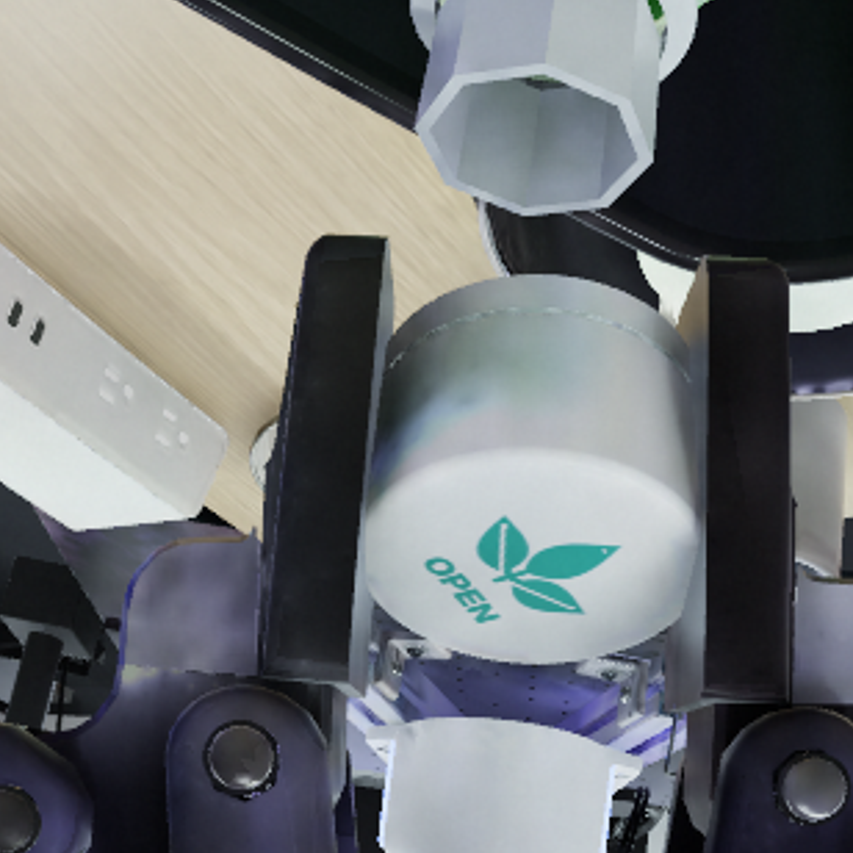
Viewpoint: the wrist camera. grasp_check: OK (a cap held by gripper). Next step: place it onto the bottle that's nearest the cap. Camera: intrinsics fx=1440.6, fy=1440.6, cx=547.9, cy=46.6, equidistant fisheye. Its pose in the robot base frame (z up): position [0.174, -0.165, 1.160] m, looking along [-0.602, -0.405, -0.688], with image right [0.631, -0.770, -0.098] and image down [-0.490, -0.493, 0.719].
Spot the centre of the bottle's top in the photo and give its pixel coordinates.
(533, 144)

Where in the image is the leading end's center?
(537, 391)

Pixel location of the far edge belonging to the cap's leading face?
(525, 493)

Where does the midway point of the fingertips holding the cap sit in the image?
(542, 280)

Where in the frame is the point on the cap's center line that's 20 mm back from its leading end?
(532, 564)

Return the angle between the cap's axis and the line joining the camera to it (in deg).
46 deg

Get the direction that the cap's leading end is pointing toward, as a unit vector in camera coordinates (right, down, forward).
[0.01, -0.54, 0.84]

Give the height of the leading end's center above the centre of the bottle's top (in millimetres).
27.2 mm

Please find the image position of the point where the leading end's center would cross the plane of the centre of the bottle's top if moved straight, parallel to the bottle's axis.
(564, 164)

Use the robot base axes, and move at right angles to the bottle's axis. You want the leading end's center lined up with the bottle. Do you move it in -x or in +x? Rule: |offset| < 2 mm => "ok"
ok

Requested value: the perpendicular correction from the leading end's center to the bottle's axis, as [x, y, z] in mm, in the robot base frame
[0.2, 4.2, 0.0]

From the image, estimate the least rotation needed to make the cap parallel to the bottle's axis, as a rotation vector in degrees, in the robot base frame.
[5, -14, 0]

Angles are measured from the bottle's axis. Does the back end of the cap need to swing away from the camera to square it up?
Yes

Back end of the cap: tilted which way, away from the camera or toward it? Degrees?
Toward the camera, 14°

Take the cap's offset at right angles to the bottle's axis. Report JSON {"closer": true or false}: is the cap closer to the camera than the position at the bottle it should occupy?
{"closer": false}

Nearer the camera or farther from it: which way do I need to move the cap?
Nearer the camera.
